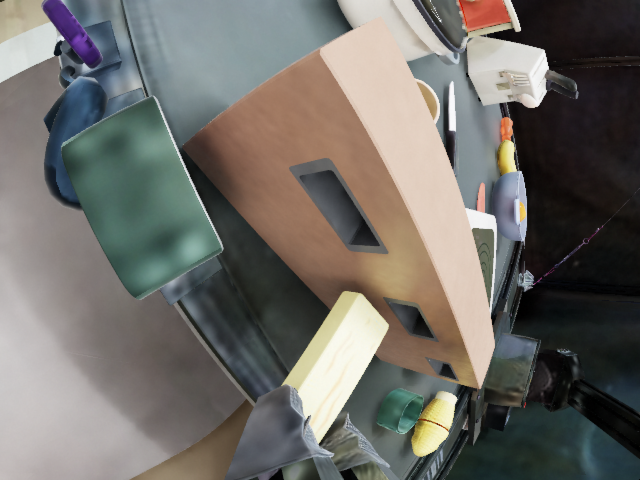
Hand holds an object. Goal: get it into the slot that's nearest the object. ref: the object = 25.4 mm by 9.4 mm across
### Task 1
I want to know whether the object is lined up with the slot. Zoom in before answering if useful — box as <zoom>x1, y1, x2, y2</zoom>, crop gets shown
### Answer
<zoom>230, 220, 460, 450</zoom>
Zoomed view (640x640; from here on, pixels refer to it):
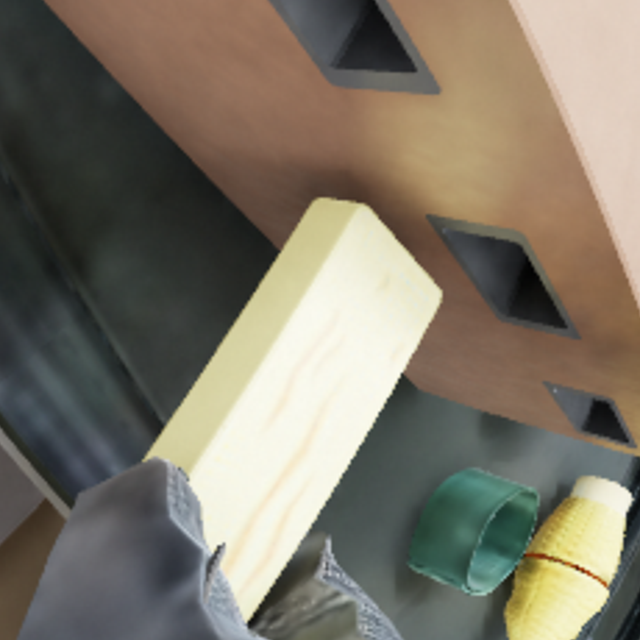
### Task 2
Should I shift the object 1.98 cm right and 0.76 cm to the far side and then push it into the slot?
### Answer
No. Turn the object 6° clockwise, as seen from its tail end. Then make that move, and guide it straight in.
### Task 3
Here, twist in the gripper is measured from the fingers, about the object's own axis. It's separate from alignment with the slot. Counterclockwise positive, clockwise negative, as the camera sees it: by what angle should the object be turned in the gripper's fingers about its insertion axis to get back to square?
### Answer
-8°
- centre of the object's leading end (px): (384, 245)
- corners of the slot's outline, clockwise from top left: (440, 227), (519, 242), (569, 330), (501, 314)
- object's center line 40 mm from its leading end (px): (239, 481)
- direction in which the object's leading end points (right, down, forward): [0.53, -0.73, 0.43]
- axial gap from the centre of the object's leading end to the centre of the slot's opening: 0.58 cm
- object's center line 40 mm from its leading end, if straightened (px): (247, 486)
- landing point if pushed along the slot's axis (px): (401, 212)
